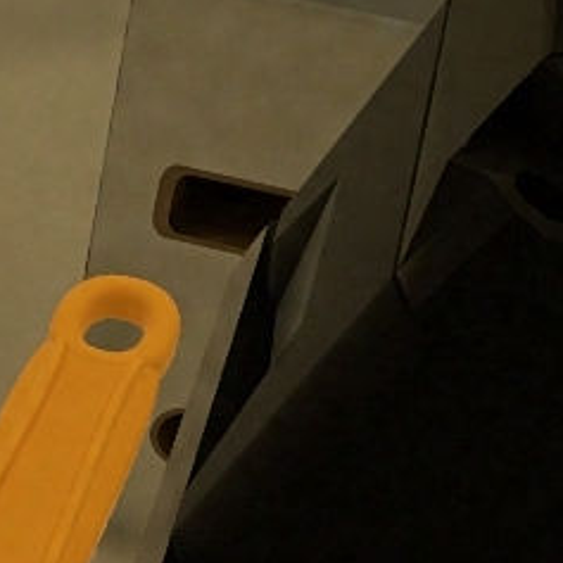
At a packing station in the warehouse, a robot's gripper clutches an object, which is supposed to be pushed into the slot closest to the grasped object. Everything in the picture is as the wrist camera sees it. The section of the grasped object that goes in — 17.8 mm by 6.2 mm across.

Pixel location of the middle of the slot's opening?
[238, 217]

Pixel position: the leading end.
[134, 291]

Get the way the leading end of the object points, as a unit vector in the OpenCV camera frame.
[0.33, -0.62, 0.71]

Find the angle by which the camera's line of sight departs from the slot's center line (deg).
30

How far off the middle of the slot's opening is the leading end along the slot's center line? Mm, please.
39 mm

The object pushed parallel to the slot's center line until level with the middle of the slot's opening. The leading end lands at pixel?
[183, 169]

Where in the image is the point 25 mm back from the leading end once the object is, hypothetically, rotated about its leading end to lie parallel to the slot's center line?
[96, 384]

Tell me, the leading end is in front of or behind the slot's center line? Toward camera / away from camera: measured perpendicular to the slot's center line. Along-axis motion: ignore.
in front

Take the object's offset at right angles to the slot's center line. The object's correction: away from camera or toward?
Away from the camera.

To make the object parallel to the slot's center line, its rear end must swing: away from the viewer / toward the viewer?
toward

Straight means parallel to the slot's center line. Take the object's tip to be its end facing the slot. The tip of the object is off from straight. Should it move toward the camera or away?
away

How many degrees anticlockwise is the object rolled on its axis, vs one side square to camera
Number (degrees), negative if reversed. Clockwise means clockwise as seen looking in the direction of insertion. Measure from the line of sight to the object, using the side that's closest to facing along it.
+12

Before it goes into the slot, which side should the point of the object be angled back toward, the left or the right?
It should be angled back toward the left.

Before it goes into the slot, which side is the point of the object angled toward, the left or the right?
It's angled toward the right.
